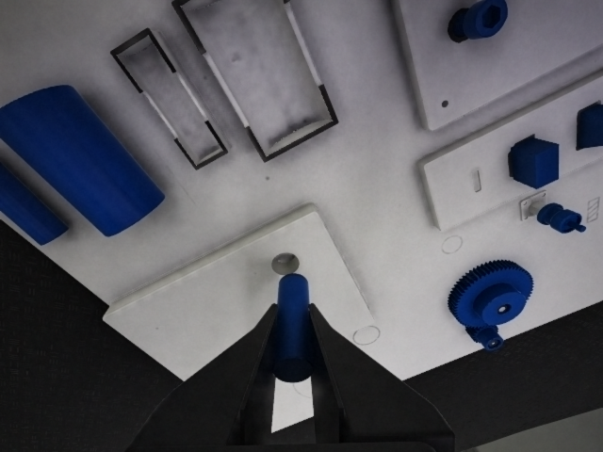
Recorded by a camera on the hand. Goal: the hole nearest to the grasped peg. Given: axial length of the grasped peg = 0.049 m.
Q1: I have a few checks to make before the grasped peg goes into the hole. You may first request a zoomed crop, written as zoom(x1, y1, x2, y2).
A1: zoom(190, 210, 380, 400)
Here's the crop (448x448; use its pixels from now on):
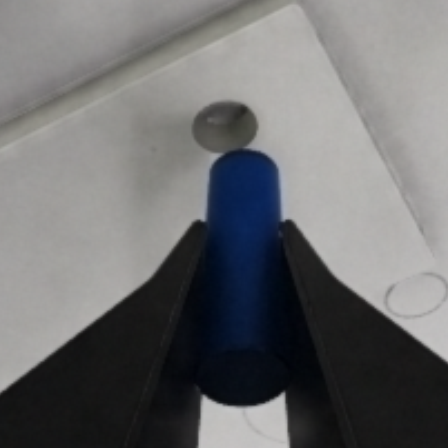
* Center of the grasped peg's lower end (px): (244, 175)
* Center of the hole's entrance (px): (225, 128)
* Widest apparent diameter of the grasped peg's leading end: 70 px
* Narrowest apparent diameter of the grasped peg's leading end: 54 px
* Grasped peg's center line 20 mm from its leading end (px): (244, 241)
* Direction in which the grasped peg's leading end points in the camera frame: [-0.03, -0.48, 0.88]
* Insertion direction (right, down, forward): [-0.12, -0.48, 0.87]
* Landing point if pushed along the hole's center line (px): (236, 120)
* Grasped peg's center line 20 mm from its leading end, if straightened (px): (253, 241)

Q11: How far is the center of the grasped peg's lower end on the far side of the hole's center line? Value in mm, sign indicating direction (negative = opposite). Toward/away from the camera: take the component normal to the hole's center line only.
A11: -2.0

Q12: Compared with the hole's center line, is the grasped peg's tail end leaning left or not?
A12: Yes

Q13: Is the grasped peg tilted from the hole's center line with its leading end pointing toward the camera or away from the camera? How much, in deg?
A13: 1° away

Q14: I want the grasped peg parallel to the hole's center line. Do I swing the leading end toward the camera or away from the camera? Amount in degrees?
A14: 1° toward
